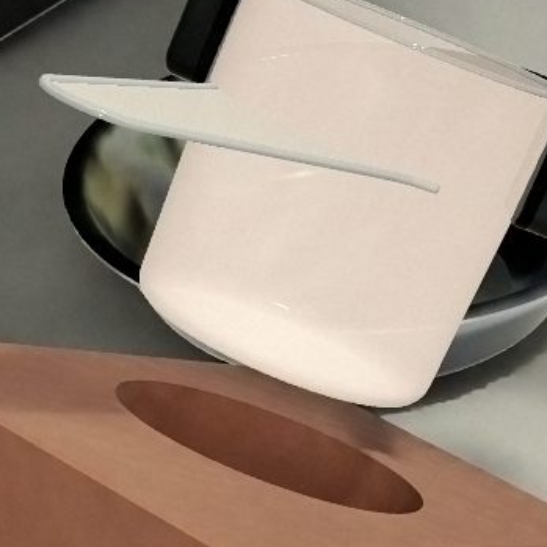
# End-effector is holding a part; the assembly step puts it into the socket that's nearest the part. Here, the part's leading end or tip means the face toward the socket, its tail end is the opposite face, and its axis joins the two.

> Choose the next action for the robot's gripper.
Tilt the part's tail end 2° to the left and 2° further from the camera, pivoting on its leading end. Move the part 4.0 mm to the right and 1.3 mm nearer to the camera. Then guide it straight in.
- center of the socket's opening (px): (269,444)
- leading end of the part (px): (276,346)
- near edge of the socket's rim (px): (257,478)
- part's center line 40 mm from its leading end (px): (387,85)
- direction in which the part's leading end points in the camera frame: [-0.37, 0.90, 0.25]
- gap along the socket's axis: 13.4 mm
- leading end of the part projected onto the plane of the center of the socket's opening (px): (243,432)
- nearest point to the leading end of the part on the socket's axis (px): (302,357)
